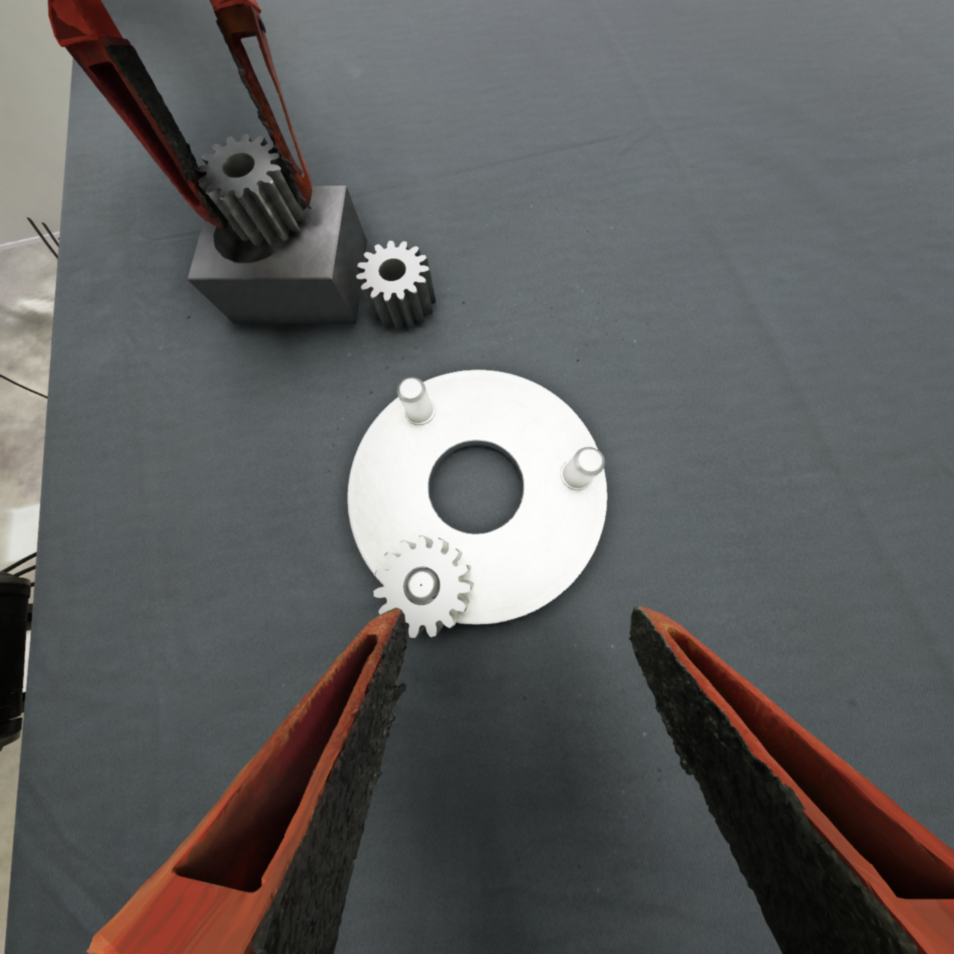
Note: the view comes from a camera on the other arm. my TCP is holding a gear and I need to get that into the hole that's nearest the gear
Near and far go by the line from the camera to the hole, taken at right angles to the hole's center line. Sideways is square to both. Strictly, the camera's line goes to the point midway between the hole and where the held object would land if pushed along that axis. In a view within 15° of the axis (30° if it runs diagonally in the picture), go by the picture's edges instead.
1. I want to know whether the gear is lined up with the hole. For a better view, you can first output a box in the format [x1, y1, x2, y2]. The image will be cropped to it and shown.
[180, 110, 380, 310]
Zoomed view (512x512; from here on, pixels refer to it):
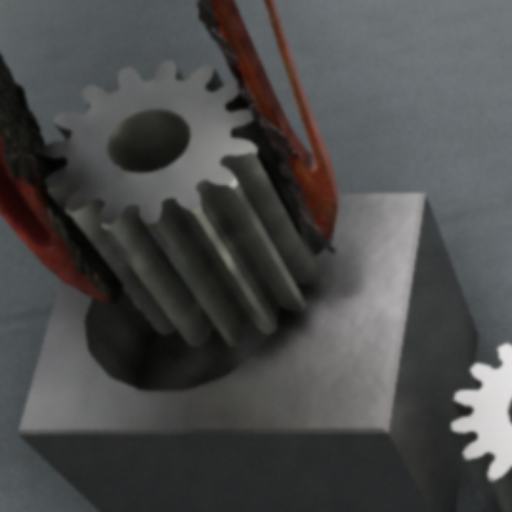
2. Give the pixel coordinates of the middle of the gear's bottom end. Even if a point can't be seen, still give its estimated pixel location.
(230, 270)
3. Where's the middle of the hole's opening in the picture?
(182, 310)
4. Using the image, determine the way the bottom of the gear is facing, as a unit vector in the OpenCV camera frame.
[0.03, 0.24, 0.97]
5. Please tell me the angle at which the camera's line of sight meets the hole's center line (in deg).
56
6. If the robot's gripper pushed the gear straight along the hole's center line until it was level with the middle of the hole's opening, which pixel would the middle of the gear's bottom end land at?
(237, 281)
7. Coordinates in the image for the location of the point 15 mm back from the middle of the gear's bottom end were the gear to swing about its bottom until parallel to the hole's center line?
(185, 197)
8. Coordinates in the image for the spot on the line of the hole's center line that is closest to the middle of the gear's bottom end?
(175, 300)
